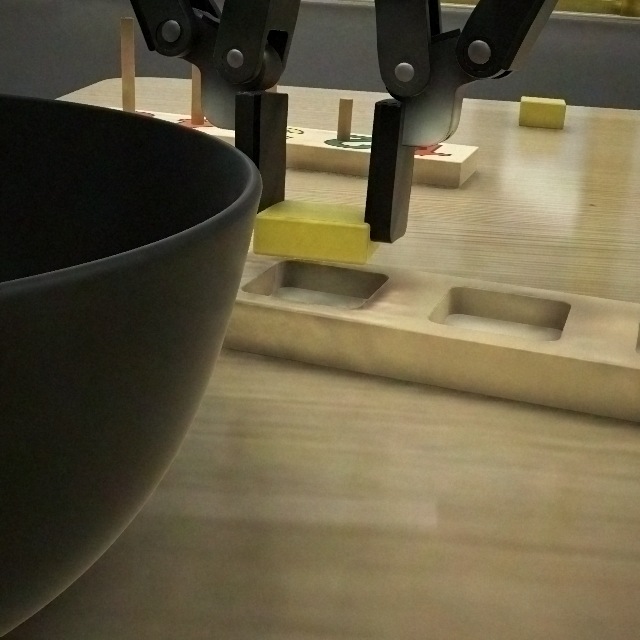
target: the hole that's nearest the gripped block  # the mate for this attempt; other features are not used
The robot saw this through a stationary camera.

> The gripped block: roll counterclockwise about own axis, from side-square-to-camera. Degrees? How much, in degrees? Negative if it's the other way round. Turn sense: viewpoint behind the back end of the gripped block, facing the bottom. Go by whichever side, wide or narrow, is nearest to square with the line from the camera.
-10
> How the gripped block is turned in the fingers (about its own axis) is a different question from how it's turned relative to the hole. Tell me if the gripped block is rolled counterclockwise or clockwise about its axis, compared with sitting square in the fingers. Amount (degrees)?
7 degrees counterclockwise
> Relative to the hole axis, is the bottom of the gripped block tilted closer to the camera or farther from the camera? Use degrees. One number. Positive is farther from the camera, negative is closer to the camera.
-4
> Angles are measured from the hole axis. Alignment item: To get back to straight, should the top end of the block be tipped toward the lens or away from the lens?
The top end should be tipped 4° toward the lens.
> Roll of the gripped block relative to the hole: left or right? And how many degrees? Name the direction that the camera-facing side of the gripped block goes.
7 degrees right
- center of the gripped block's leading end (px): [319, 250]
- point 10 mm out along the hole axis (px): [319, 247]
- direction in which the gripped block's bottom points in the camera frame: [-0.06, 0.96, 0.26]
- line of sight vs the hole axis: 73 degrees
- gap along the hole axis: 9 mm
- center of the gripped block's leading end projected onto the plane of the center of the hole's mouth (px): [317, 282]
